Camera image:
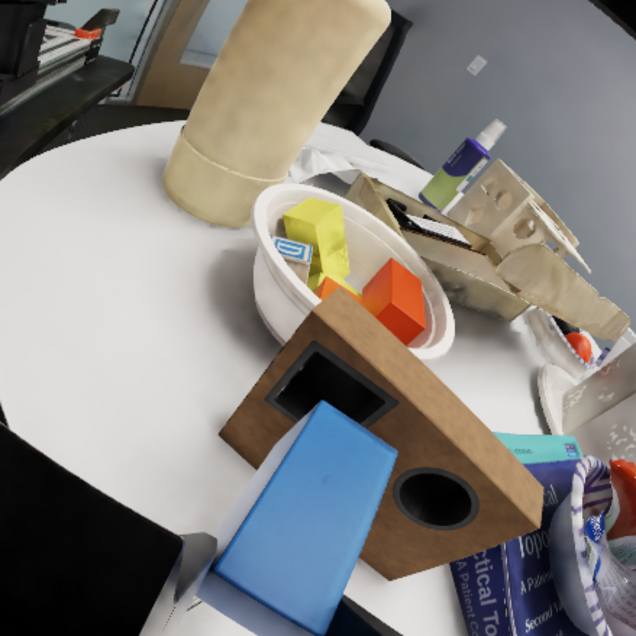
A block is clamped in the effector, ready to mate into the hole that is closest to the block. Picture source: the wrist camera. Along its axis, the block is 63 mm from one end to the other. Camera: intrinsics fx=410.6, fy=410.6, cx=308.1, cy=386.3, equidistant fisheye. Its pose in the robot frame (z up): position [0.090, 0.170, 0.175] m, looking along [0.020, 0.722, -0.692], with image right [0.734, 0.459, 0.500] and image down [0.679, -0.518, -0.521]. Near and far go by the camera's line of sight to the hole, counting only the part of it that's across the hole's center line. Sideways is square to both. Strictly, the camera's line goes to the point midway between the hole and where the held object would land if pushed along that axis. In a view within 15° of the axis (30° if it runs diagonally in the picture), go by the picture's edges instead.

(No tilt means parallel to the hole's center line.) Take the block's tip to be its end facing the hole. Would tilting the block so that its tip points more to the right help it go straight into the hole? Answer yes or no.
yes
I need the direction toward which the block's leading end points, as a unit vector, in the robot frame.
[-0.07, 1.00, 0.00]
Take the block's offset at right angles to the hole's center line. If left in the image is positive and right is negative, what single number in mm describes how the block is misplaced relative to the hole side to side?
-11.8 mm
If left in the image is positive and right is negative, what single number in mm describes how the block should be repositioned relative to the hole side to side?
+11.8 mm
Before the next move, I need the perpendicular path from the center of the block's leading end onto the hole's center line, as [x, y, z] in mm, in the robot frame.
[-10.9, 0.0, -6.3]
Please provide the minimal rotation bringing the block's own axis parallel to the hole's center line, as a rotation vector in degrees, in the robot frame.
[0, 0, -4]
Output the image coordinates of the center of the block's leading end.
x=333, y=446
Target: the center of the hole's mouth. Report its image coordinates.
x=325, y=401
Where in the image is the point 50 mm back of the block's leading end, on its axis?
x=263, y=570
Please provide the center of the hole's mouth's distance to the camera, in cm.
15.5 cm
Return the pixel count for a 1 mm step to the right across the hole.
2.7
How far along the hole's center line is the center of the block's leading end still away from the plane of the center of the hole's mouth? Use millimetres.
20.1 mm
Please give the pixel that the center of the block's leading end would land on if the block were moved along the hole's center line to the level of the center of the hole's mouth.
x=356, y=412
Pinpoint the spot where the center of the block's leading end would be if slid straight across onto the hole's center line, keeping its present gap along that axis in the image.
x=300, y=432
